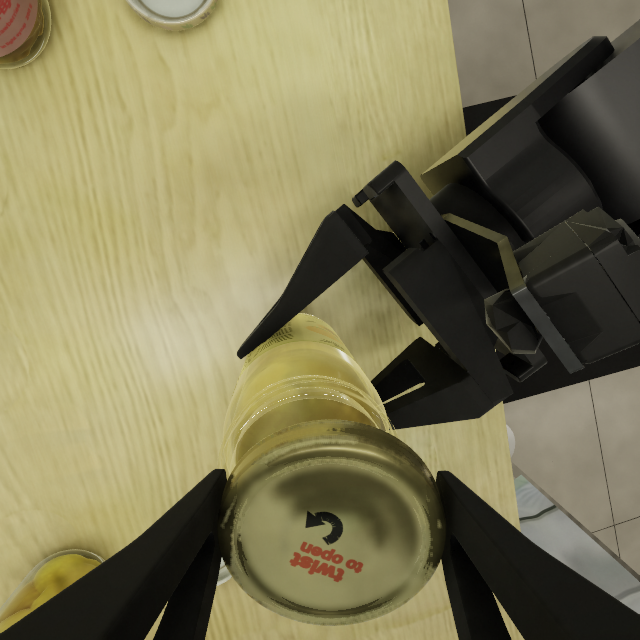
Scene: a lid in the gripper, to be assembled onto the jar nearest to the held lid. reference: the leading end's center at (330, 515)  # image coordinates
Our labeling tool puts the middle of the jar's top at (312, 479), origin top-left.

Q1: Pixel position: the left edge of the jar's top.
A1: (219, 497)
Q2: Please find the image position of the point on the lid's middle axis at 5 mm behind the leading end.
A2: (331, 531)
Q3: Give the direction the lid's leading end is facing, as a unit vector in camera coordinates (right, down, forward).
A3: [0.01, -0.26, 0.96]
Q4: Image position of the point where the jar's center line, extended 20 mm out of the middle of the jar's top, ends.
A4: (319, 528)
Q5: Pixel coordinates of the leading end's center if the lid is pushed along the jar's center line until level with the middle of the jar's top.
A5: (327, 499)
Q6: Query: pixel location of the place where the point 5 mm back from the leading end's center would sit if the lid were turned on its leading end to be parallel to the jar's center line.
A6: (333, 528)
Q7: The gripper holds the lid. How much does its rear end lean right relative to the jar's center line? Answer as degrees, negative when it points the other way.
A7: -7
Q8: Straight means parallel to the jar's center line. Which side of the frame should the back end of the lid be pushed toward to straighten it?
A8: Right
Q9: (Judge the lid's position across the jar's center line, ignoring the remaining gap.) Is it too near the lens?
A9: No
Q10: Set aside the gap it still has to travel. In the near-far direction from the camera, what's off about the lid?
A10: It's too far from the camera.
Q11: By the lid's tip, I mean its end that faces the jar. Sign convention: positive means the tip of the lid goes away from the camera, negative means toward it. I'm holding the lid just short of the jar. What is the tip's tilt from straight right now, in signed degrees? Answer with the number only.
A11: -6
